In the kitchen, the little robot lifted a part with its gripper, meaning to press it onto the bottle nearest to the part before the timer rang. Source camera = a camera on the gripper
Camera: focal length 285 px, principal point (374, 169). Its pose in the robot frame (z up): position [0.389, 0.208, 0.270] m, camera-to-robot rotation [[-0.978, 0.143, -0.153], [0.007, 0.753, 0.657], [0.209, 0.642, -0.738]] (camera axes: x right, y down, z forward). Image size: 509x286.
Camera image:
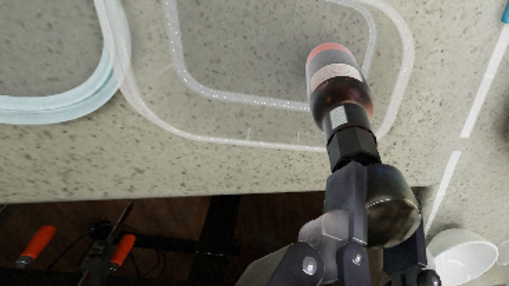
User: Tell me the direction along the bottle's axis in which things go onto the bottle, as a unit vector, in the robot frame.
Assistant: [0.00, 0.00, -1.00]
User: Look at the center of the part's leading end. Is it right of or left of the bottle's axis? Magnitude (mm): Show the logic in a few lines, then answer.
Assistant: Leading end at (373, 189), bottle at (358, 171)
Gap along the axis ≈ 11.9 mm
Pushed straight on, it lands at (368, 174)
Its miss has a component of 8.9 px right
Scale that way ≈ 1.88 px/mm
Offset = 8.9 / 1.88 = 4.7 mm
Answer: right, 4.7 mm
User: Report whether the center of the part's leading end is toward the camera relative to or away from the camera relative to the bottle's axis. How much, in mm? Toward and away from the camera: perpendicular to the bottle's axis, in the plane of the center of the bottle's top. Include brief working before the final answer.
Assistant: Leading end at (373, 189), bottle at (358, 171)
Gap along the axis ≈ 11.9 mm
Pushed straight on, it lands at (368, 174)
Its miss has a component of 5.7 px away from the camera
Scale that way ≈ 1.39 px/mm
Offset = 5.7 / 1.39 = 4.1 mm
Answer: away, 4.1 mm
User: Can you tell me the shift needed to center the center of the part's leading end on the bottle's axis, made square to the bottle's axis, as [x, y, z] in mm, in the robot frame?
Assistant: [5.4, -3.3, 0.0]
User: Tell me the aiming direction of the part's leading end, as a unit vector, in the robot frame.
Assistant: [0.05, 0.05, -1.00]
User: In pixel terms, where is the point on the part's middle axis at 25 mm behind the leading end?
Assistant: (387, 226)
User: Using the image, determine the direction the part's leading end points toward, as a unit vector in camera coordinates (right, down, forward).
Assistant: [-0.26, -0.59, 0.76]
